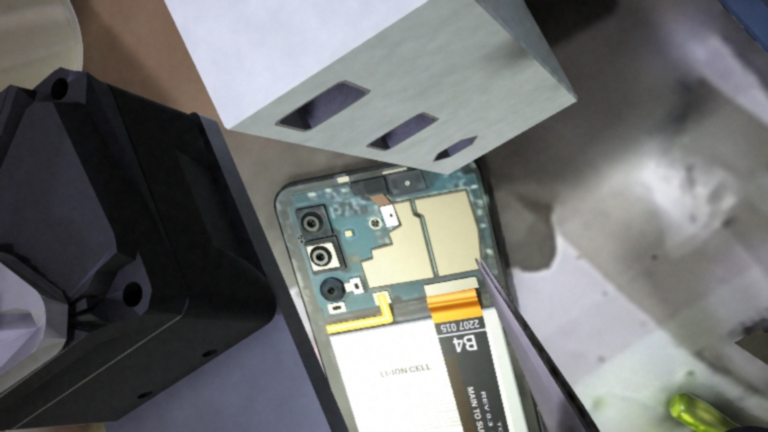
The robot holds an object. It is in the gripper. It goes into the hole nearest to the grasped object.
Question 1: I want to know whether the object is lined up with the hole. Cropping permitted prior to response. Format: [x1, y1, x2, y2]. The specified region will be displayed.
[310, 102, 640, 432]
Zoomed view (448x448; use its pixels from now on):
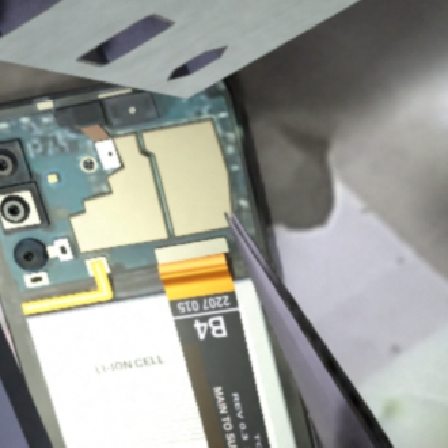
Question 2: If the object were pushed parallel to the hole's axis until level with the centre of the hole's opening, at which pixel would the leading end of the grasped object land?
(141, 44)
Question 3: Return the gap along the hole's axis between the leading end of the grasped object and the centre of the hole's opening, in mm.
31.4 mm
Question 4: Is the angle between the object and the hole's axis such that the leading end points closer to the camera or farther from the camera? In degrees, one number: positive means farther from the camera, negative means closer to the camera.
2.3
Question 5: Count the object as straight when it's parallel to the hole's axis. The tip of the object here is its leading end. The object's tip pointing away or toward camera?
away
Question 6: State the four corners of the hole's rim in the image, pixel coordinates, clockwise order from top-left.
(77, 58), (149, 15), (173, 24), (105, 65)
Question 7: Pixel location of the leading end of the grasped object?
(227, 212)
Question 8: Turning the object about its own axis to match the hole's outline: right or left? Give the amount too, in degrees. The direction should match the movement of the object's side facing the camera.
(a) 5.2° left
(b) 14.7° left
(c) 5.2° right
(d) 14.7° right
c
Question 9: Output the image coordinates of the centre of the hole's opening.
(126, 41)
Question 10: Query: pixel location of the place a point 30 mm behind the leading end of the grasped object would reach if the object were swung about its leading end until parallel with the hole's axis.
(315, 380)
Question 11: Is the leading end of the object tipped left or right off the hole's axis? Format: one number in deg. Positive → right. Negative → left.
-1.5
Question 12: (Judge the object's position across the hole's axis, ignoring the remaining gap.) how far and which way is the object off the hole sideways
1.9 mm right
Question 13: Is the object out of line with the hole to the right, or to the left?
right
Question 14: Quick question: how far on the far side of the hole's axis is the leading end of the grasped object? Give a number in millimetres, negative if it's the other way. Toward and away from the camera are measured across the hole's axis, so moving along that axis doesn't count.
6.9
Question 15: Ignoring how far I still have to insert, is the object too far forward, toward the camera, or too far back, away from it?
It's too far back.
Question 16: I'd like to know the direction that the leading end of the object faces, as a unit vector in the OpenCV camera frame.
[-0.46, -0.86, 0.21]
